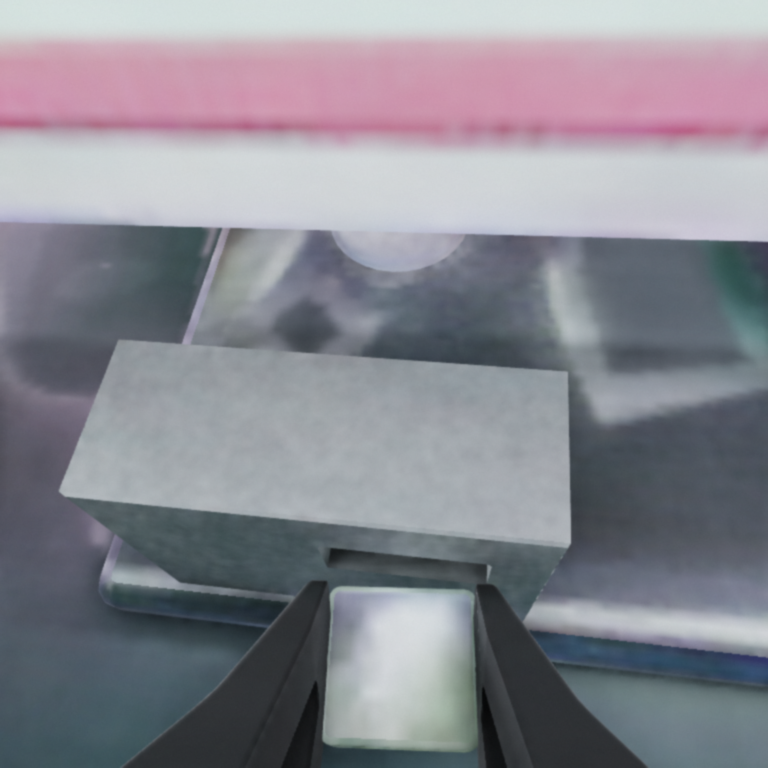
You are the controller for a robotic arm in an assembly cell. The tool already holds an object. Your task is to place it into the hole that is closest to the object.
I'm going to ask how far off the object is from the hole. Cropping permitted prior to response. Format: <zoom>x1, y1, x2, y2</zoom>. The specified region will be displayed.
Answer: <zoom>240, 418, 590, 768</zoom>
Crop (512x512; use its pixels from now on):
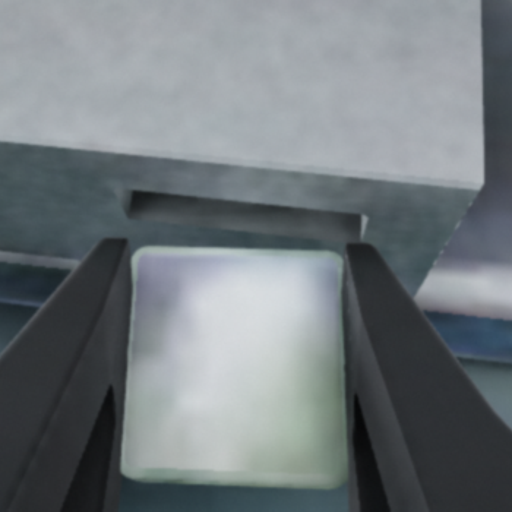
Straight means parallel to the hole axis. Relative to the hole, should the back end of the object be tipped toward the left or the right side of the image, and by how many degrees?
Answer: Toward the left side, 5 degrees
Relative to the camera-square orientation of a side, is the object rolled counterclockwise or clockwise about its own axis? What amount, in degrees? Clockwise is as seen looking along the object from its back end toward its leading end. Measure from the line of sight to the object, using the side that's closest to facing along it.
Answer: Counterclockwise, 1°
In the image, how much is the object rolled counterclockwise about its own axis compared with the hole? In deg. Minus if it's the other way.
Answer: -1
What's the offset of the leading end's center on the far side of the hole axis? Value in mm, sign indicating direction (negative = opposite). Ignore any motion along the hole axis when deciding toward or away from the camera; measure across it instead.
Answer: 4.2
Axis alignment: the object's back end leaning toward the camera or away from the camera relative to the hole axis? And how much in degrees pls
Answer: Toward, 1°
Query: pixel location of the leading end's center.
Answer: (238, 255)
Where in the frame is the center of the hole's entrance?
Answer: (240, 217)
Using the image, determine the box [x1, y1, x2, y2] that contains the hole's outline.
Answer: [112, 187, 369, 244]
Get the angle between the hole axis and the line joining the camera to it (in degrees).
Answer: 75°
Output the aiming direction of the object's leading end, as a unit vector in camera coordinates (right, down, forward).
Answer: [0.04, -0.86, 0.51]
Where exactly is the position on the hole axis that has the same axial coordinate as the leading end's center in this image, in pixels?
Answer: (237, 247)
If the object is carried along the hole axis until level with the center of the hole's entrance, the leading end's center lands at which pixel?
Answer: (241, 226)
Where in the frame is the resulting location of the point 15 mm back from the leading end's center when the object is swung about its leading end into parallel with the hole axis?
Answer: (223, 394)
